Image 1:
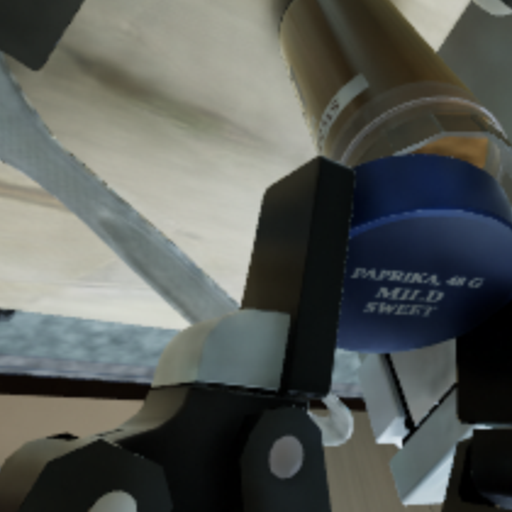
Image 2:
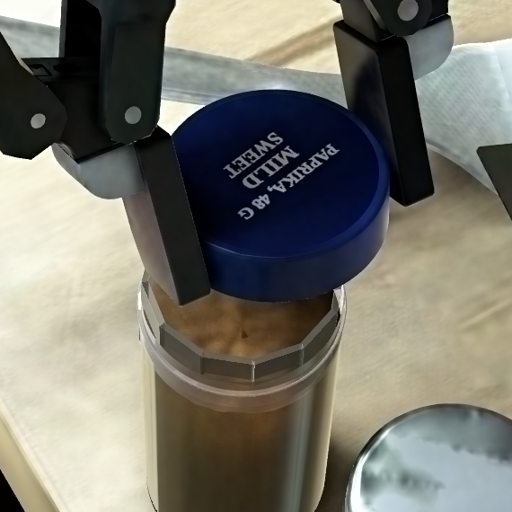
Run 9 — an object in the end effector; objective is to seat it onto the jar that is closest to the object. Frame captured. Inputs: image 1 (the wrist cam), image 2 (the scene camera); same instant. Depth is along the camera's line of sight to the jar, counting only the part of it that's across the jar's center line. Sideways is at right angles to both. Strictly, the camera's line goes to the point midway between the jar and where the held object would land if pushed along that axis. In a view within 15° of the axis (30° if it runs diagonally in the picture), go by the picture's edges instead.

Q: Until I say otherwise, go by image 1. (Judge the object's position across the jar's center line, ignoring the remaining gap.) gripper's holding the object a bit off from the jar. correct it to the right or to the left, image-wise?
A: to the right
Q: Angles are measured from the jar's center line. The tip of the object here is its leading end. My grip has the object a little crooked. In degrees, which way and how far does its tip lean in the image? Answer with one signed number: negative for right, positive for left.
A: -9.1°
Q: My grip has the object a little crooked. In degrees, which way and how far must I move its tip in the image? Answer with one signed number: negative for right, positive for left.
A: 9.1°
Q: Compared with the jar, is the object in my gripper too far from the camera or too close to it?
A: It's too close to the camera.
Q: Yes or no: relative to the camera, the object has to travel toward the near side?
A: No
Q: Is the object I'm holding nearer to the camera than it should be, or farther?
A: It's nearer than it should be.
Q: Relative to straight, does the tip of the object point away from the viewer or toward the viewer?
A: toward
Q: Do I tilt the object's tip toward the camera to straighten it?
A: No.
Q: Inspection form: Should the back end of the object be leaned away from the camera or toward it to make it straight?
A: The back end should be leaned 2.6° toward the camera.
